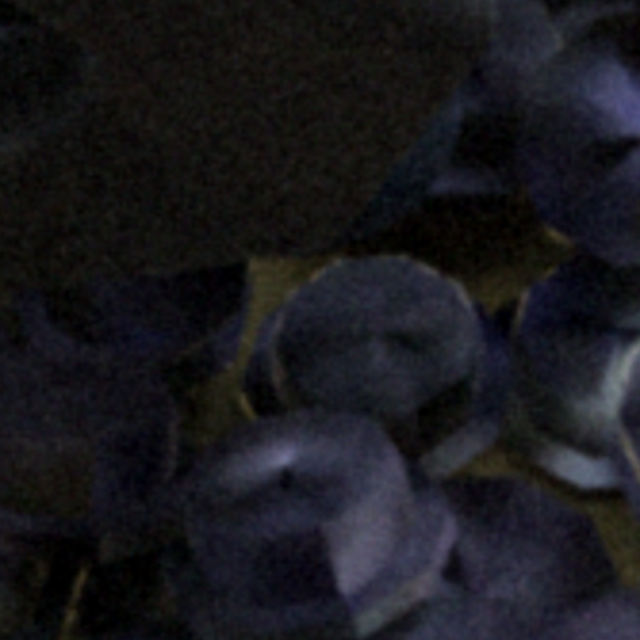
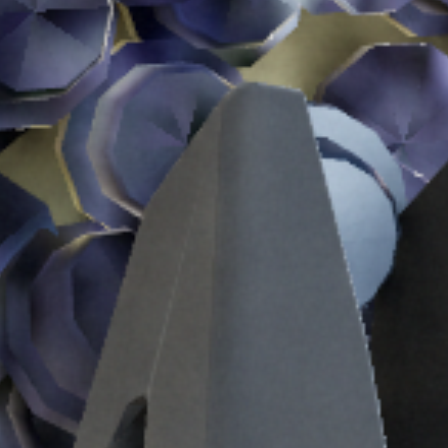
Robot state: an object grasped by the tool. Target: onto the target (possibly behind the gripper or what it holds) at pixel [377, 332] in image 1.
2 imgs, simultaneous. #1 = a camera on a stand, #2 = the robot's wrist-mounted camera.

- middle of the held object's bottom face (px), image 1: [307, 136]
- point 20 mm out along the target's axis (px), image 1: [369, 60]
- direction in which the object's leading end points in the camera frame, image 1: [0.24, 0.56, 0.79]
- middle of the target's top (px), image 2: [186, 145]
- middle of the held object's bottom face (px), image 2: [285, 217]
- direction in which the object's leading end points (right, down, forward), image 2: [-0.32, -0.14, 0.94]
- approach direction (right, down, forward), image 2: [-0.43, 0.02, 0.90]
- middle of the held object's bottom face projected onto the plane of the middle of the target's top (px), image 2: [180, 190]
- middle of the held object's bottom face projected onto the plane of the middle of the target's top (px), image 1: [319, 342]
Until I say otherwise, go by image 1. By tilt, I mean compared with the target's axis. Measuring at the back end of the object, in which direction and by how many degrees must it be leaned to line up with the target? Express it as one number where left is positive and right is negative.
-11°
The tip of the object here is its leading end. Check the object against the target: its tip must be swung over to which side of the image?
Left
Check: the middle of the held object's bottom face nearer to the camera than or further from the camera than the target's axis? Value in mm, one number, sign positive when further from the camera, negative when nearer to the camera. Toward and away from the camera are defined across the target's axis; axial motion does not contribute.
-0.4
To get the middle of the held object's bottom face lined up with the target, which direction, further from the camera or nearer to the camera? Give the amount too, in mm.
further, 0.4 mm
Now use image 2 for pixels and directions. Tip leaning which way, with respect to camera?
Away from the camera.
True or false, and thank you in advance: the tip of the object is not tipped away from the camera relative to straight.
False
